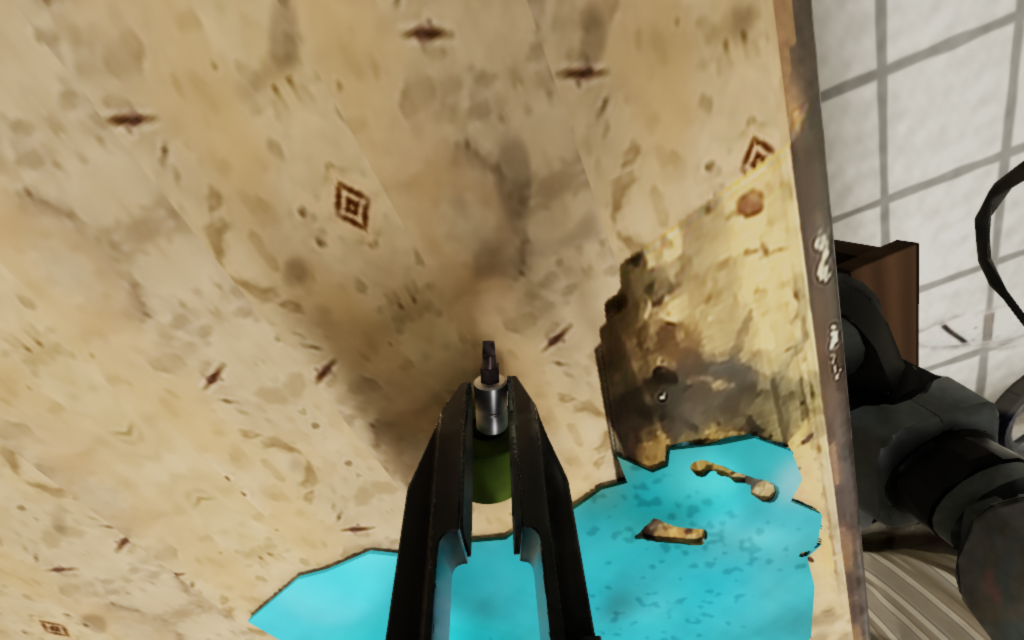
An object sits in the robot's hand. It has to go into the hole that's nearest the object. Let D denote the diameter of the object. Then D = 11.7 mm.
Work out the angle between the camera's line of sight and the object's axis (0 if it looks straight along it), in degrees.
52

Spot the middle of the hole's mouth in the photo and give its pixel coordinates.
[487, 427]

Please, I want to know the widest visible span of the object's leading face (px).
31

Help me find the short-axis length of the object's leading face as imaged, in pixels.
20

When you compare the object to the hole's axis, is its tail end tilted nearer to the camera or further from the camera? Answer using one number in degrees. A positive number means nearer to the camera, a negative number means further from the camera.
-1

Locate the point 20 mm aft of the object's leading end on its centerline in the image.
[490, 379]

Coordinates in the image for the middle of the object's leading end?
[492, 425]

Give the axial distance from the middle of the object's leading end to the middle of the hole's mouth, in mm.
3

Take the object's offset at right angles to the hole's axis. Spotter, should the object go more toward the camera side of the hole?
No

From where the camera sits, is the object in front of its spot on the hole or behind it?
in front

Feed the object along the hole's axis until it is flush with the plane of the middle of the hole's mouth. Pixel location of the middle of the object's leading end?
[492, 432]

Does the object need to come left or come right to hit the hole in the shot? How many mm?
Left, 2 mm
